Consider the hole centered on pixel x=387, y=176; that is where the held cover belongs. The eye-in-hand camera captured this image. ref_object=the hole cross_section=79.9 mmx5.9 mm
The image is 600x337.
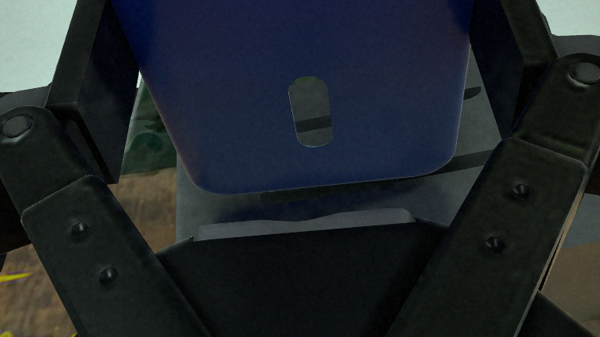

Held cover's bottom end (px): x=322, y=182
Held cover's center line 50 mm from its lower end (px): x=305, y=67
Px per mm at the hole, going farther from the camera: 2.4
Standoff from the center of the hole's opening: 3.7 mm
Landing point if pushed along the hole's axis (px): x=324, y=190
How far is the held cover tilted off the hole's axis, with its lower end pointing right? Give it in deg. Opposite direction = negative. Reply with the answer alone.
-1
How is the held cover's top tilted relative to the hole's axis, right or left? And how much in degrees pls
Right, 1°
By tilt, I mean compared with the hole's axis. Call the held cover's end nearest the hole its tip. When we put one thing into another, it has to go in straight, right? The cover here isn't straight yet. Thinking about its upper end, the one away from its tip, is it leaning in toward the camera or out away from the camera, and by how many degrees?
In toward the camera, 8 degrees.
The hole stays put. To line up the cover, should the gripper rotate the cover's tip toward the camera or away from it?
Rotate the tip 8° toward the camera.
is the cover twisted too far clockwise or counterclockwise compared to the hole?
clockwise
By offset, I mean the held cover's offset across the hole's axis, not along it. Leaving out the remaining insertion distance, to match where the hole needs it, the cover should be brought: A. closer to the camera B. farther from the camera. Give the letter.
B
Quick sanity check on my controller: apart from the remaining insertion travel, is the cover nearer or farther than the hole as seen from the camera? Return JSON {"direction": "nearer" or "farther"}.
{"direction": "nearer"}
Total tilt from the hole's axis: 8°
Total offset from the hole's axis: 20.0 mm
